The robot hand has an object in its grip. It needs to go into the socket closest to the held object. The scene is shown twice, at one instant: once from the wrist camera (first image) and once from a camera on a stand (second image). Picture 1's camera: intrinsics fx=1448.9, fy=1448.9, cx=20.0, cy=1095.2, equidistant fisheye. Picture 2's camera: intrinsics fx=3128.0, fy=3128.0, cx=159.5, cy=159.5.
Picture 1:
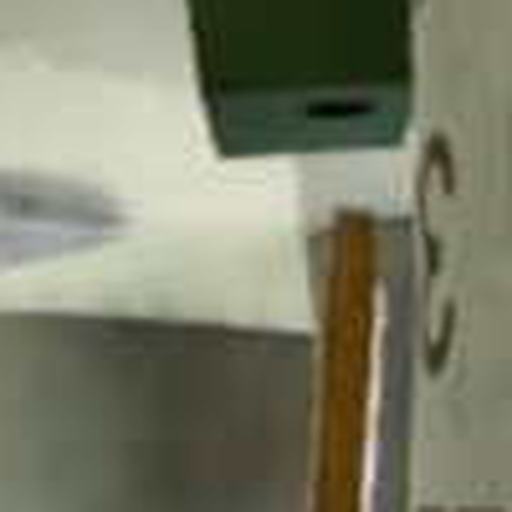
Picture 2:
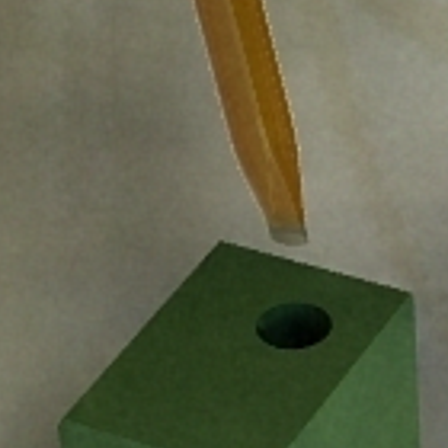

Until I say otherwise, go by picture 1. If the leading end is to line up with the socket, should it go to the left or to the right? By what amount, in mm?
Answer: 0 mm
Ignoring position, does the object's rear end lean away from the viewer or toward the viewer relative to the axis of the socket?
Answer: Away
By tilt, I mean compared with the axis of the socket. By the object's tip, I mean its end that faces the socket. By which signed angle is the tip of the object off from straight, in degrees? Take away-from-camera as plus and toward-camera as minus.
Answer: -2°
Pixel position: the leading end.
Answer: [355, 208]
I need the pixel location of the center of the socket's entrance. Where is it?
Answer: [338, 109]
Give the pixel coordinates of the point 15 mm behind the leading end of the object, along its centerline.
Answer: [347, 361]
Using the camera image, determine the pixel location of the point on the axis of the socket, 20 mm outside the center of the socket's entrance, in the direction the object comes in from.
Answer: [361, 311]
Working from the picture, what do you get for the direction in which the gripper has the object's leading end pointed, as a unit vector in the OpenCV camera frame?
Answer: [0.02, -0.88, -0.47]
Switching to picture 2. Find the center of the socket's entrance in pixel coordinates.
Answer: [293, 325]
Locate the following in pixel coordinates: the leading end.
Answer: [289, 239]
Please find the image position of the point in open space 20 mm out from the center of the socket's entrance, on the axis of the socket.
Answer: [280, 137]
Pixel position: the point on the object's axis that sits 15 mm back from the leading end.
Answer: [251, 93]
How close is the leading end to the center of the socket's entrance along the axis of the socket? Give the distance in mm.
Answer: 10 mm
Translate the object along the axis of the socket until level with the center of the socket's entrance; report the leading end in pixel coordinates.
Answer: [295, 330]
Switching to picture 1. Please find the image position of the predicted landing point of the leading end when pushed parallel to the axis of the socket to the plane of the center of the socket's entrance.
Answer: [343, 110]
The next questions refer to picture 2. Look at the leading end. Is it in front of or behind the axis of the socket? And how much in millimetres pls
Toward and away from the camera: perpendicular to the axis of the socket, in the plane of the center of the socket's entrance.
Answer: 1 mm in front
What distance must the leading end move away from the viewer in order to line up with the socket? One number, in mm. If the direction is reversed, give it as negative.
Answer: 1
